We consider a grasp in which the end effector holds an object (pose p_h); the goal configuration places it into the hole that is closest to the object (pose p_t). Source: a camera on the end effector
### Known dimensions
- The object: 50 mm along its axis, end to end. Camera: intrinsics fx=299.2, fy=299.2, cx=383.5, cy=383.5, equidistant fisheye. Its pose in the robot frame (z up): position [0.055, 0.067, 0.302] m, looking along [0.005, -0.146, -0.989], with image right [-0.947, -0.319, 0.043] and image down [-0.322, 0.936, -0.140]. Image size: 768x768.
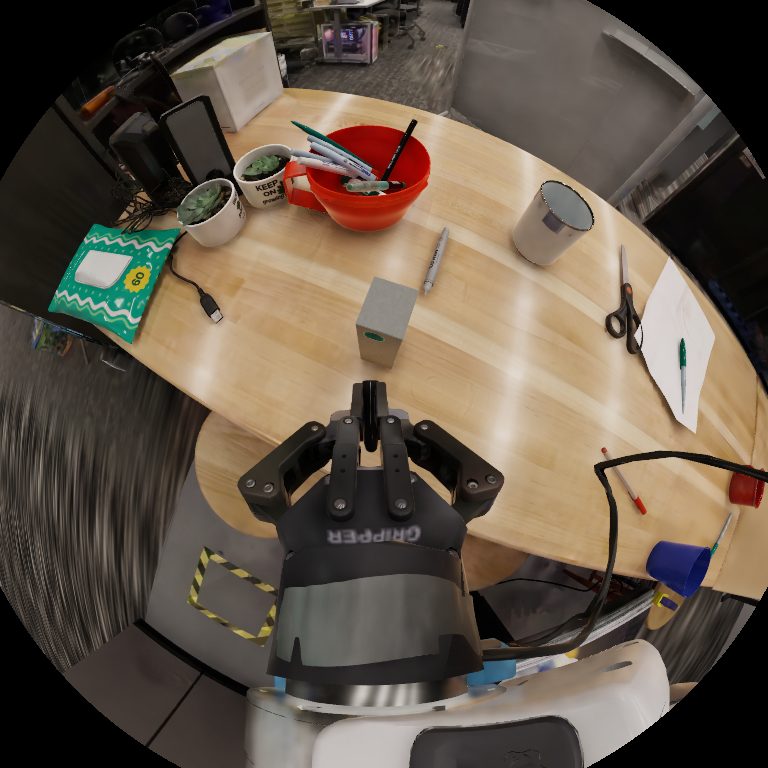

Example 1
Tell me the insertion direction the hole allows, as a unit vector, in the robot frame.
[0.00, -1.00, 0.00]
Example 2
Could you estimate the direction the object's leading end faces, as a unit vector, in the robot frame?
[0.34, -0.94, 0.04]
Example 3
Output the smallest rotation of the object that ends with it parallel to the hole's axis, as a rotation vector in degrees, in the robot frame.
[2, 0, -20]
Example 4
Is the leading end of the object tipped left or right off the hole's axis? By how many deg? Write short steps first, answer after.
Leading end at (370, 381)
50 mm back along its center line: (371, 451)
If it were straight, that would be at (347, 448)
The difference has a component of 24.1 px right
At about 1.43 px/mm, that's 24.1 / 1.43 = 16.9 mm
Its rear end leans asin(16.9 / 50) = 20° that way, so its leading end points left
=> 20° left
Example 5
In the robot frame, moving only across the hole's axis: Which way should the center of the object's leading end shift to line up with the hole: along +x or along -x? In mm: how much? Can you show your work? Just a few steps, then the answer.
Move right ≈ -8.4 mm, along [-1.00, 0.00, -0.07]
Move to the far side ≈ -0.3 mm, along [0.07, 0.00, -1.00]
x: -8.4 × -1.0 + -0.3 × 0.07 = 8.4 mm
=> 8.4 mm +x
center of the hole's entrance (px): (373, 336)
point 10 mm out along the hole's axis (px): (369, 349)
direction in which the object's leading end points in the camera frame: [-0.02, -0.99, 0.10]
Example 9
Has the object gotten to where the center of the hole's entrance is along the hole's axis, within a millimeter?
no
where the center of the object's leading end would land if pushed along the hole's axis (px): (384, 340)
